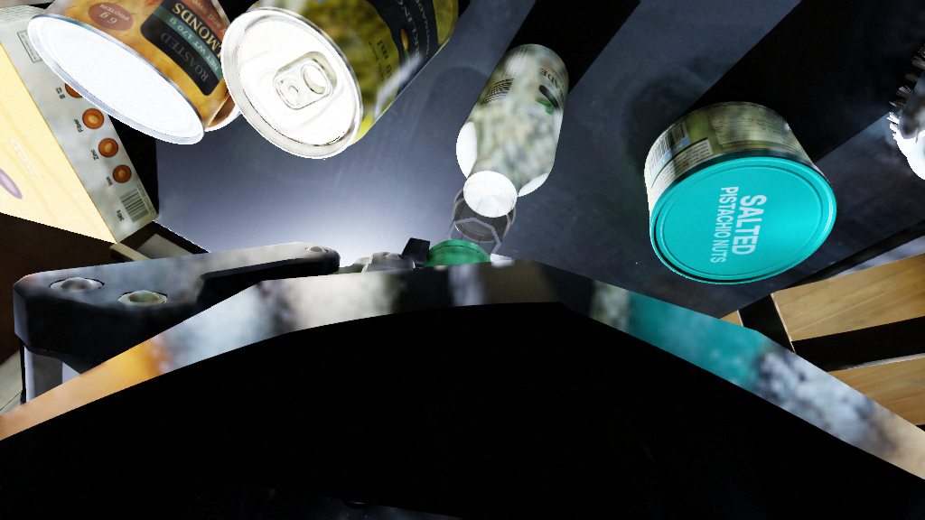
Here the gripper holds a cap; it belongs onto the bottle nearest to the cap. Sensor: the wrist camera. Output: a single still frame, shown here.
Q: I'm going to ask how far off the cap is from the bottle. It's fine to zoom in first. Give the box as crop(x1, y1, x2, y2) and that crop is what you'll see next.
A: crop(410, 180, 540, 310)
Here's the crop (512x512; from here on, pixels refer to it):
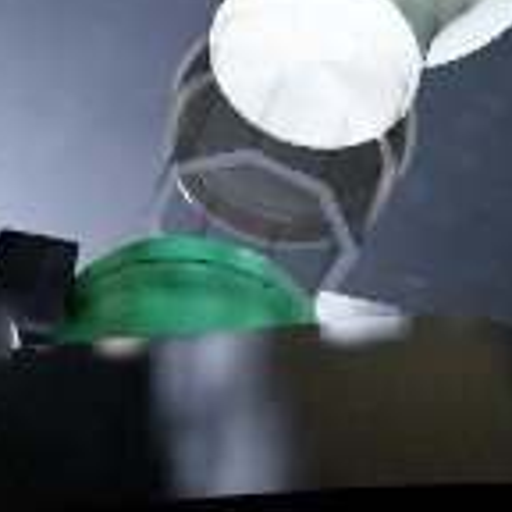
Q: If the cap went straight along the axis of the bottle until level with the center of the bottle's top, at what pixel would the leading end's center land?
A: (218, 262)
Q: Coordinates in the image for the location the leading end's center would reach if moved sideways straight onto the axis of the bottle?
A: (218, 318)
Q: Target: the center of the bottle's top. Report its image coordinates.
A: (247, 236)
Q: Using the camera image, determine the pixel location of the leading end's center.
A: (187, 344)
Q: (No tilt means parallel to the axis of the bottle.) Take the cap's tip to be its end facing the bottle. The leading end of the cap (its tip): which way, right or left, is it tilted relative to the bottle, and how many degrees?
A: Left, 8°
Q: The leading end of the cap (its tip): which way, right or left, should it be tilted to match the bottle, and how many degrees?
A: Right, 8°
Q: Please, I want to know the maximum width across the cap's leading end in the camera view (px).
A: 273 px
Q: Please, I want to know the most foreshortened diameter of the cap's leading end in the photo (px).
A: 207 px
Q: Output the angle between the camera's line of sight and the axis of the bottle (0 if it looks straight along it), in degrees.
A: 42°
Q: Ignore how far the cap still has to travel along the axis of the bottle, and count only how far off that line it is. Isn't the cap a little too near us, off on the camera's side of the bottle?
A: No
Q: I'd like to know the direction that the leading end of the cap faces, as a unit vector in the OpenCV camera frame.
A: [0.08, -0.63, 0.77]
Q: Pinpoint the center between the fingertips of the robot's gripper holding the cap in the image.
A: (180, 370)
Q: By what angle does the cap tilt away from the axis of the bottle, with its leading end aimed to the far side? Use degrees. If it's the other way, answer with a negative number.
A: 6
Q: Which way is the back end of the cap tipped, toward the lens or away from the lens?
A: Toward the lens
